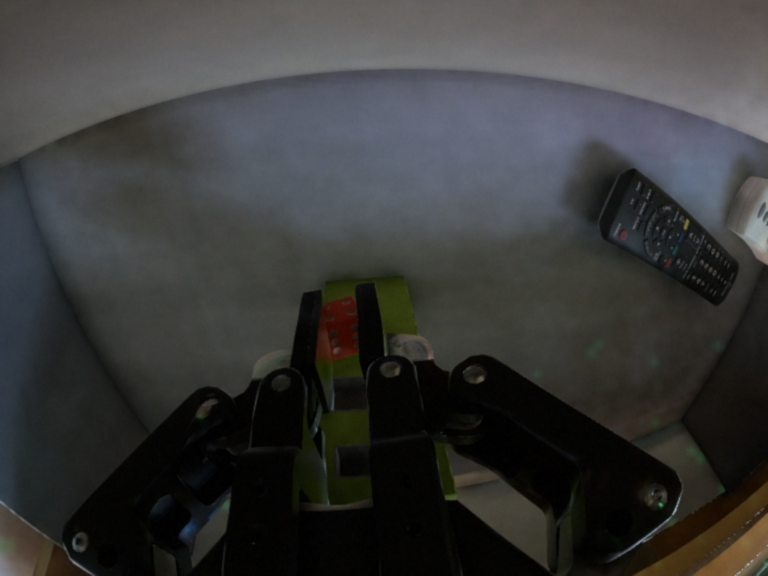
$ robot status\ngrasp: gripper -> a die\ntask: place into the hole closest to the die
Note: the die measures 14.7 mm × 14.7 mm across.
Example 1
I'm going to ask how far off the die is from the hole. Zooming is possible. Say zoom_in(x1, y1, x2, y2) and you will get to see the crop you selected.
zoom_in(260, 230, 450, 420)
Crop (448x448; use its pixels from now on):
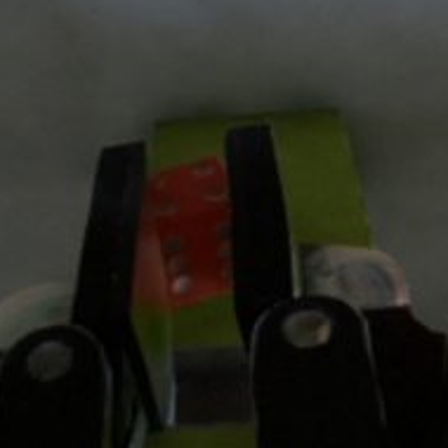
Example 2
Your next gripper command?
Swing the die's back end 3° right and 3° closer to the camera, pivoting on its leading end. Twist it 16° clockwise, as seen from its back end. Then push it straight in.
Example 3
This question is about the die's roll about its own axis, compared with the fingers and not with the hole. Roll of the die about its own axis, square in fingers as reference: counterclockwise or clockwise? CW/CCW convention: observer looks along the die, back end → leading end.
Counterclockwise
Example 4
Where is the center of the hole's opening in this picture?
(217, 384)
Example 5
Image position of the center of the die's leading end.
(198, 269)
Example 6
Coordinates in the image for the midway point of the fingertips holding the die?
(196, 186)
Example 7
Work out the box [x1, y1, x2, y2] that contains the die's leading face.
[142, 230, 259, 312]
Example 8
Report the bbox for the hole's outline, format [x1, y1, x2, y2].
[166, 345, 270, 425]
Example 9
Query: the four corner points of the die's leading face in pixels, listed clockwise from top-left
(142, 255), (231, 230), (259, 283), (163, 312)
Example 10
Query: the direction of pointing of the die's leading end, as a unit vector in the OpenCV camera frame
[0.10, 0.86, 0.50]
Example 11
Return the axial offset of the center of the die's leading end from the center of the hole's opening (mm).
26.8
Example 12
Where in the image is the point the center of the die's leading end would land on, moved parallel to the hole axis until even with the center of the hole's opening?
(215, 385)
